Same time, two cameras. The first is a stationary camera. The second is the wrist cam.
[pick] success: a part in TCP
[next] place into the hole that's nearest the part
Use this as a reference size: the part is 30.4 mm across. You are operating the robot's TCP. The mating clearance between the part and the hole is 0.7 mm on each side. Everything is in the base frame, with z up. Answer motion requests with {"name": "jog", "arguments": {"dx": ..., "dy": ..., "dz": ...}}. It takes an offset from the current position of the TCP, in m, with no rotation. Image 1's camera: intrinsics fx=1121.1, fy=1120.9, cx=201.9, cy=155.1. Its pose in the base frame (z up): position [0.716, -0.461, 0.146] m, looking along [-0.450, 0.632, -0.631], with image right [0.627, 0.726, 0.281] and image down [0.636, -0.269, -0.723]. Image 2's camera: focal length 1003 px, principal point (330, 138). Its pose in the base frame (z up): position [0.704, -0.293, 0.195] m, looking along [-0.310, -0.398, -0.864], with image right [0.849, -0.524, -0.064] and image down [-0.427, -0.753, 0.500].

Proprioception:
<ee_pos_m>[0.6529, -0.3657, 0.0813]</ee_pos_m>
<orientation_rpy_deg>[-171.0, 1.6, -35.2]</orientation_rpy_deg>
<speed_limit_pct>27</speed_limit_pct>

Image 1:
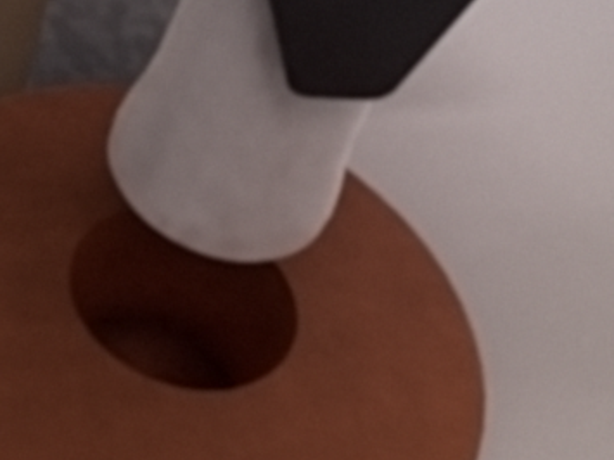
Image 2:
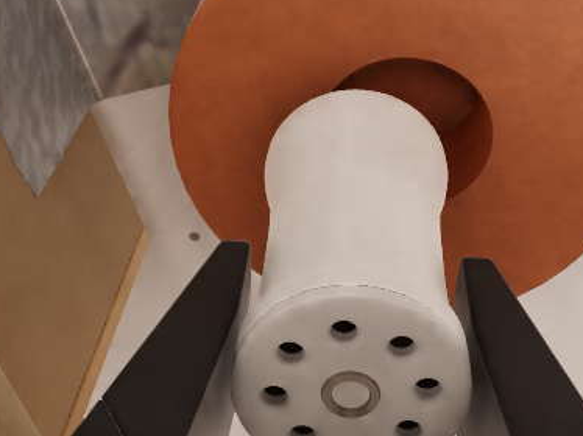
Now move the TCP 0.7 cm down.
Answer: {"name": "jog", "arguments": {"dx": 0.0000, "dy": 0.0000, "dz": -0.0070}}

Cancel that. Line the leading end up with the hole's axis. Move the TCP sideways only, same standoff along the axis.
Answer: {"name": "jog", "arguments": {"dx": 0.0061, "dy": -0.0058, "dz": 0.0000}}
